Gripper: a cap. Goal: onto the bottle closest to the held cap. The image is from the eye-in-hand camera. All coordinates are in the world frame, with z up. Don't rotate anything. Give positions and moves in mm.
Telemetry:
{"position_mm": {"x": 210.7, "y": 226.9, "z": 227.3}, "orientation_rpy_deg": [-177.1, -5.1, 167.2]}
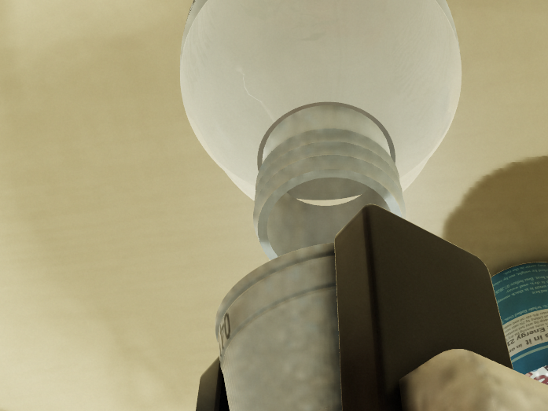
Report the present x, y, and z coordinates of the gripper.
{"x": 210.7, "y": 226.9, "z": 227.3}
